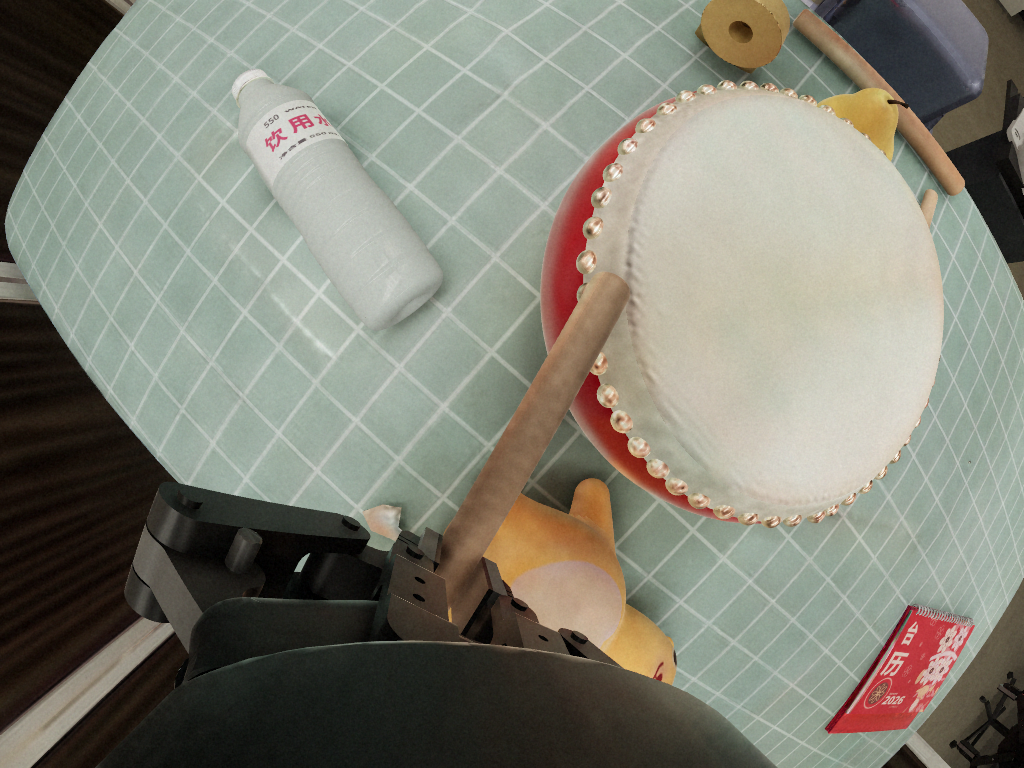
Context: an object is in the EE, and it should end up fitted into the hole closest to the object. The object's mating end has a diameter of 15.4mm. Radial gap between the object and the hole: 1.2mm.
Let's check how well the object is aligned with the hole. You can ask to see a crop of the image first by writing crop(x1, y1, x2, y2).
crop(300, 0, 920, 620)
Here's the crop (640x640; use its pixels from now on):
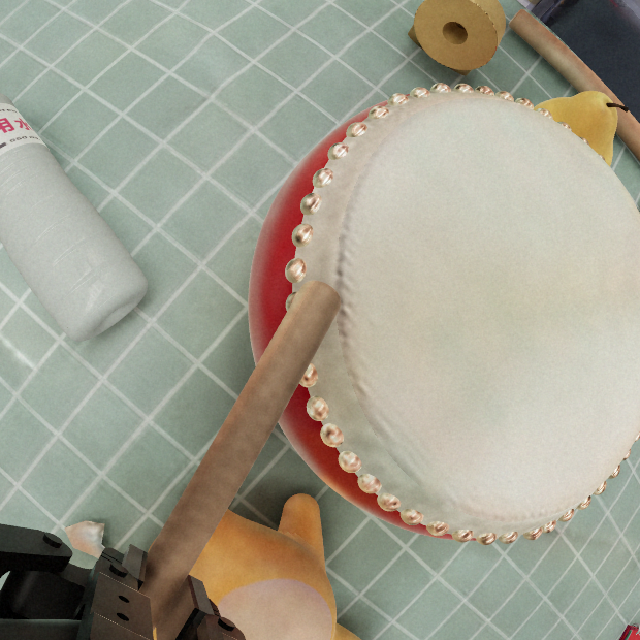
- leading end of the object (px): [325, 288]
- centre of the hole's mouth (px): [454, 33]
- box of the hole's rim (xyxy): [442, 21, 467, 44]
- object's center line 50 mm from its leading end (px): [256, 412]
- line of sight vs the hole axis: 25 degrees
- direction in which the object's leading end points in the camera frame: [0.50, -0.86, 0.07]
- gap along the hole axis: 242.6 mm
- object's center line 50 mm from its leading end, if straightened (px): [251, 404]
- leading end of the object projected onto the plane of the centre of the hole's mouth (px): [477, 37]
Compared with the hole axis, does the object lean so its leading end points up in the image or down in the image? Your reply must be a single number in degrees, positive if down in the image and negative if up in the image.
-9
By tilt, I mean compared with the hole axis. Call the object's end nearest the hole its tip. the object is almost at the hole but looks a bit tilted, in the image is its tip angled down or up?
its tip is angled up.
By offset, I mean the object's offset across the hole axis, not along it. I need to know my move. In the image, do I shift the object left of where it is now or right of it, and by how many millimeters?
Left of it, 15.0 mm
